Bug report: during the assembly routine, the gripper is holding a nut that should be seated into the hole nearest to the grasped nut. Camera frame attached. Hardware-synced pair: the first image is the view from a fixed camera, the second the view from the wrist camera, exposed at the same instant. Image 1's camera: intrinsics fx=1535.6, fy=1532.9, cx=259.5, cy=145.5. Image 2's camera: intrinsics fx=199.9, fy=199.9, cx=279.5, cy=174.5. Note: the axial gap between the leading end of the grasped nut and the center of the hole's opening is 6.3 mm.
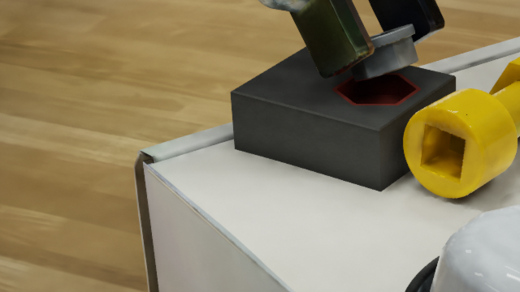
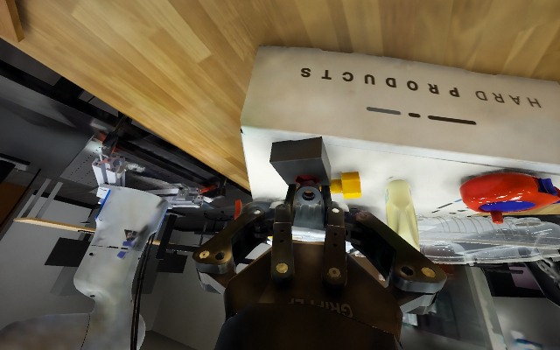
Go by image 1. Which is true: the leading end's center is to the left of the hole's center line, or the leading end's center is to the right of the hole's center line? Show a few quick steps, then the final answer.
Leading end at [387, 71], hole at [376, 89]
Gap along the axis ≈ 6.3 mm
Pushed straight in, it lands at [387, 90]
Its miss has a component of 11.3 px right
Scale that way ≈ 3.17 px/mm
Offset = 11.3 / 3.17 = 3.6 mm
Final answer: Right

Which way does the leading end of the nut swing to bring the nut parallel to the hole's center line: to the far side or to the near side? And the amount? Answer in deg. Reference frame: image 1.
Far side, 21 deg

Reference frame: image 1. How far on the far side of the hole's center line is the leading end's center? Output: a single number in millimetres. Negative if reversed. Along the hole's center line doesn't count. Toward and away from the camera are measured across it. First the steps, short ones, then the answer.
Image 1: leading end at [387, 71], hole at [376, 89]
Image 2: leading end at [308, 187], hole at [306, 180]
Let g be the gap along the axis, d the offset away from image 1's camera, and s the offset to the right in image 1
s ≈ 3.5 mm
In image 1 it looks 5.4 mm out along the axis: 0.91 g + 0.42 d = 5.4
In image 2 it looks 7.0 mm out along the axis: 0.91 g - 0.31 d + 0.28 s = 7.0
Solving: g = 6.3 mm, d = -0.8 mm
Final answer: -0.8

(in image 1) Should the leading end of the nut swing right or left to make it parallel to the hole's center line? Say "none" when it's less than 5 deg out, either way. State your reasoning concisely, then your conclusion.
Leading end at [387, 71]
10 mm back along its center line: [377, 41]
If it were straight, that would be at [386, 42]
The difference has a component of 9.2 px left
At about 3.21 px/mm, that's 9.2 / 3.21 = 2.9 mm
Its rear end leans asin(2.9 / 10) = 17° that way, so its leading end points right
Final answer: Left

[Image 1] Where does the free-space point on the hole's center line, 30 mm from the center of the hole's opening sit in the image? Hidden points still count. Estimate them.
[373, 0]

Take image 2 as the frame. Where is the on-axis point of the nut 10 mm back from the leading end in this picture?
[308, 194]

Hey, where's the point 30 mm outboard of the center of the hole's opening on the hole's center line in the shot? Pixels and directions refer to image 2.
[305, 210]

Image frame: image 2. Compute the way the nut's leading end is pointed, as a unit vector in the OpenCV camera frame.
[0.13, -0.60, 0.79]

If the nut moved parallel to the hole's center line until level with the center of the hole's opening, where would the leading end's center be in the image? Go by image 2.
[308, 182]

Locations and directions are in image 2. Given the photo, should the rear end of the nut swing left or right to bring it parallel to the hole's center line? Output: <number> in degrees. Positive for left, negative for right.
+1
